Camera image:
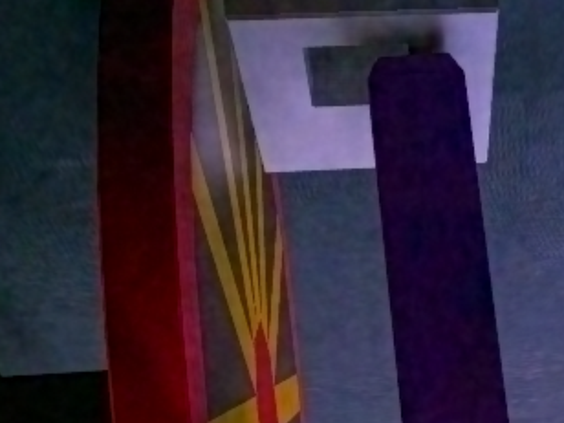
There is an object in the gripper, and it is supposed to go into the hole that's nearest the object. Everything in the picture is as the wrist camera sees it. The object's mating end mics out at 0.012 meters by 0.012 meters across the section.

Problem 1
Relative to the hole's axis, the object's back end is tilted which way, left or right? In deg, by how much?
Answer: right, 1°
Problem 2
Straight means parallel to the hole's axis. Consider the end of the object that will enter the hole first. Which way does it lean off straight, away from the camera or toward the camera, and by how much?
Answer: Away from the camera, 2°
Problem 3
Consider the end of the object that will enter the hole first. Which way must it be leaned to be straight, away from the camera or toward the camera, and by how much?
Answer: Toward the camera, 2°
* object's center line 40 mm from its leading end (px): (447, 364)
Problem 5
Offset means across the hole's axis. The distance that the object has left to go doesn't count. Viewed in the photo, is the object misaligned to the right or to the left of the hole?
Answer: Right
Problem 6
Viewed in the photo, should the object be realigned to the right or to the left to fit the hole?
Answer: Left
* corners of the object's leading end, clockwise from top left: (371, 53), (453, 47), (454, 96), (377, 102)
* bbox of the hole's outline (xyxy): [302, 43, 410, 107]
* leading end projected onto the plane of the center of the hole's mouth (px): (412, 55)
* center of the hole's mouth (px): (358, 76)
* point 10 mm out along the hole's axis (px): (363, 144)
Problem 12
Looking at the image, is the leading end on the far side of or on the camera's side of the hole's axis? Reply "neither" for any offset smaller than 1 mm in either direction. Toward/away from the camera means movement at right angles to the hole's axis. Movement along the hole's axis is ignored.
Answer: camera's side
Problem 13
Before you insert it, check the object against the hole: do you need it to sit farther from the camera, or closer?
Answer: Farther
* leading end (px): (414, 75)
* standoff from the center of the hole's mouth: 3 mm
